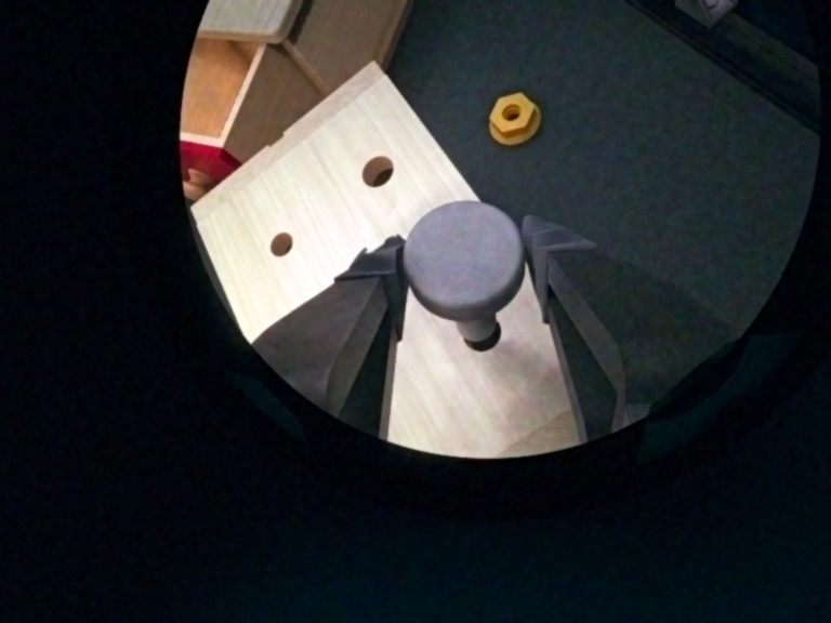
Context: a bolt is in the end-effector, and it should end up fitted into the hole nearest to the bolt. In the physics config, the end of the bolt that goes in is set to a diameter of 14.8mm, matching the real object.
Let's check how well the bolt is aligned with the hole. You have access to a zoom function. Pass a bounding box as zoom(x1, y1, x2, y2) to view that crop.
zoom(380, 250, 530, 400)
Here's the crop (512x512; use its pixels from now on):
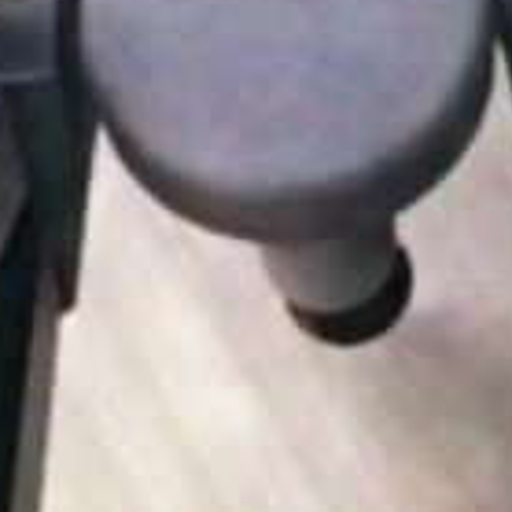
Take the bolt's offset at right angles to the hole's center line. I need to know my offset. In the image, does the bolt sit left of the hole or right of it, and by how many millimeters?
Right of it, 3 mm
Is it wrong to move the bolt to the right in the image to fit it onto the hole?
Yes
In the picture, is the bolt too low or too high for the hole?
It's too low in the picture.
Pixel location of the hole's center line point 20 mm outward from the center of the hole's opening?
(302,239)
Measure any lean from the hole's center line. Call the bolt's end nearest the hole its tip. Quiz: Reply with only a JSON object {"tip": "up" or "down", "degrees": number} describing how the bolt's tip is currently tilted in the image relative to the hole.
{"tip": "down", "degrees": 7}
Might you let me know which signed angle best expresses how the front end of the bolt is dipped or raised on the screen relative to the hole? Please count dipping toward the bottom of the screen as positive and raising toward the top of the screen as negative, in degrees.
+7°
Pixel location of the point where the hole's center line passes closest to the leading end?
(304,241)
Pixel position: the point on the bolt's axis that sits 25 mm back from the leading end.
(310,154)
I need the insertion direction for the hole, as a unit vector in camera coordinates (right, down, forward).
[0.35, 0.25, 0.90]
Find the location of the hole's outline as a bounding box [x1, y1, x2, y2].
[282, 216, 413, 345]
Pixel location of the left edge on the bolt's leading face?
(261,251)
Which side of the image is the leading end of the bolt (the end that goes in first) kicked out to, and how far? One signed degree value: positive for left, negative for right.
11°
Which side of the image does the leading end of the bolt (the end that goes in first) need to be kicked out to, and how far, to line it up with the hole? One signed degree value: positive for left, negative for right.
-11°
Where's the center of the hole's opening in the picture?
(347,280)
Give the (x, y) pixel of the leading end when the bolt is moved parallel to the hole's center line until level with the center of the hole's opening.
(369,288)
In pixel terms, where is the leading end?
(328,249)
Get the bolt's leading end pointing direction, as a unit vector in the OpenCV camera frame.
[0.17, 0.38, 0.91]
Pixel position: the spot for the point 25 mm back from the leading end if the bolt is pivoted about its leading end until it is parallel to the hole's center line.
(262,187)
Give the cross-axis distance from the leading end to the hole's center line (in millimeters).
3
